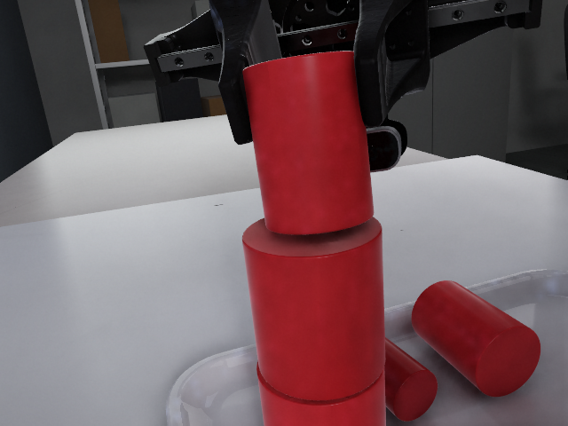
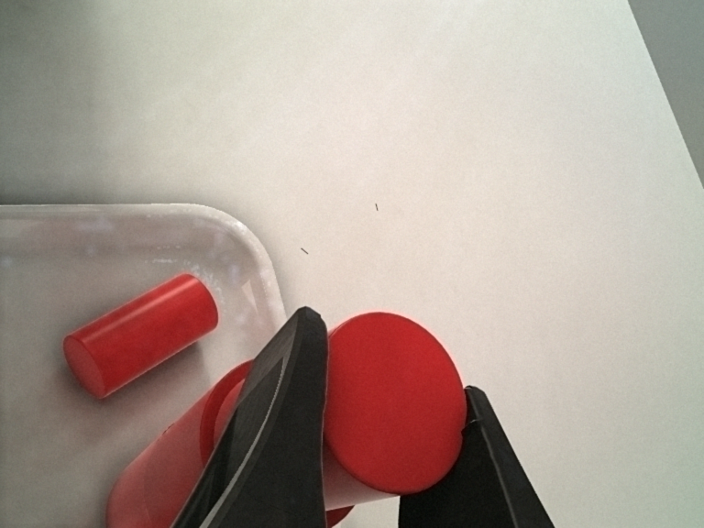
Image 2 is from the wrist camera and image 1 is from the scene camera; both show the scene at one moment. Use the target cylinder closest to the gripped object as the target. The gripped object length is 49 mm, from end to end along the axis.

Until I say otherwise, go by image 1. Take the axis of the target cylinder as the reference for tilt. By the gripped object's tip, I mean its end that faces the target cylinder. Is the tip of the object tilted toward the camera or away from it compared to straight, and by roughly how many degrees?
Toward the camera, 5.4°

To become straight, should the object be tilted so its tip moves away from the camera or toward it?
It should be tilted so its tip moves away from the camera.

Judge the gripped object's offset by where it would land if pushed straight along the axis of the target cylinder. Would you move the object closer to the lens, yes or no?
Yes

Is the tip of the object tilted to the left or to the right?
The tip is tilted to the right.

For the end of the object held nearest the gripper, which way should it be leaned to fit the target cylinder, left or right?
right

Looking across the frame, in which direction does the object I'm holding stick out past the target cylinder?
To the right.

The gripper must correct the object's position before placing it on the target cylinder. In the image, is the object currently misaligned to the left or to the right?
To the right
